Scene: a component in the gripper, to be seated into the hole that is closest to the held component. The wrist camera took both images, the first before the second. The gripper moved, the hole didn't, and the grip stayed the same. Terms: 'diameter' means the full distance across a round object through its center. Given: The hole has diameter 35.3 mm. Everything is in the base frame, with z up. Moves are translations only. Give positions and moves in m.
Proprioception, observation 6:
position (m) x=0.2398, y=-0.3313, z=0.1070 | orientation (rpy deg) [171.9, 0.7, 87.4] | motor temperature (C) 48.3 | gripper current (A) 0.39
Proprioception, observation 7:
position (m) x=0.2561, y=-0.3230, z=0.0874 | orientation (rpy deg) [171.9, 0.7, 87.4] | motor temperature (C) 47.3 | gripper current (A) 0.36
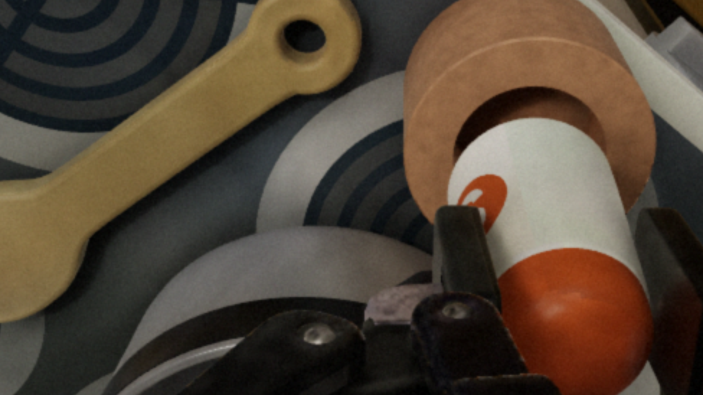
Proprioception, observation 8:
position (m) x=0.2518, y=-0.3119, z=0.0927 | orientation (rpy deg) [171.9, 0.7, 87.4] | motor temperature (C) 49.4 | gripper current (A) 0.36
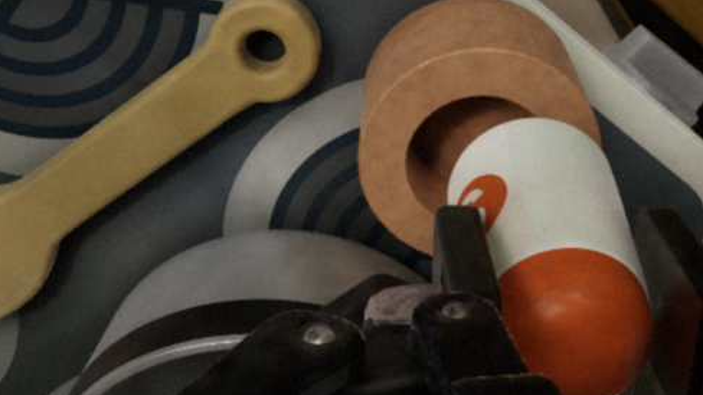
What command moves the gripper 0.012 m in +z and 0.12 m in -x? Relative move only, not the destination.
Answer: x=-0.1200, y=0.0000, z=0.0120
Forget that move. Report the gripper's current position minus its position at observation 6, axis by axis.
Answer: x=0.0120, y=0.0194, z=-0.0143
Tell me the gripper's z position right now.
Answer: 0.0927
